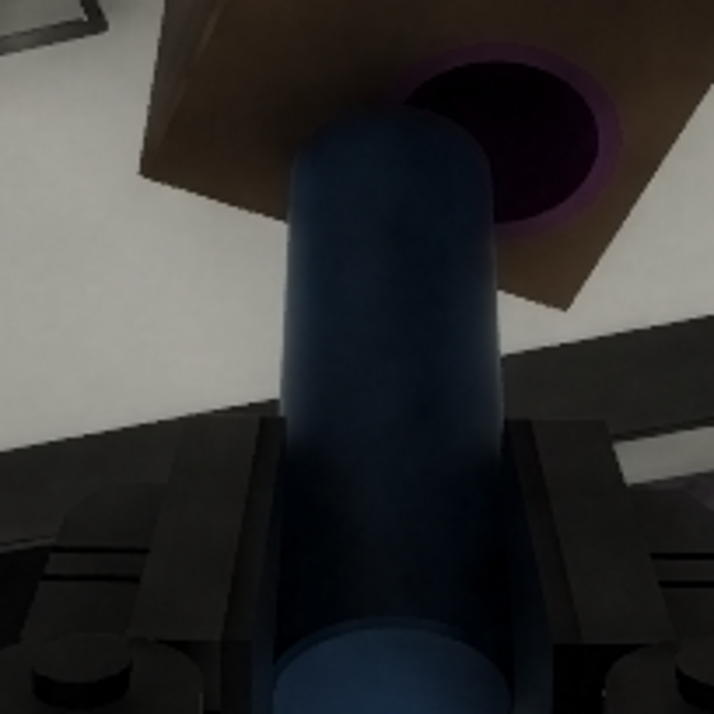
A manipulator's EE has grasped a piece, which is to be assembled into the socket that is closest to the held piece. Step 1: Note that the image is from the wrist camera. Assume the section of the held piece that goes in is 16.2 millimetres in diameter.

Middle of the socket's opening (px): x=493, y=144
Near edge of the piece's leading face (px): x=388, y=100
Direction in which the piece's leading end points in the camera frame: [-0.01, -0.61, 0.79]
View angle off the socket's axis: 40°
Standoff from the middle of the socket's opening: 2.0 mm
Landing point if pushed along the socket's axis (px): x=391, y=161
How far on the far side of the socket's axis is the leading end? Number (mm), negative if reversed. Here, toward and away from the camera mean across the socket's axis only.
1.7
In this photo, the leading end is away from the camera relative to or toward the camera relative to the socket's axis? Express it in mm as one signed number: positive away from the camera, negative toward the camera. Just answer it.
1.7
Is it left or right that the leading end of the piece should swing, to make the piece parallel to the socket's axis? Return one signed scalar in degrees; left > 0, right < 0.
-1
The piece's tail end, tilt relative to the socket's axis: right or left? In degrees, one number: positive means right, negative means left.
1
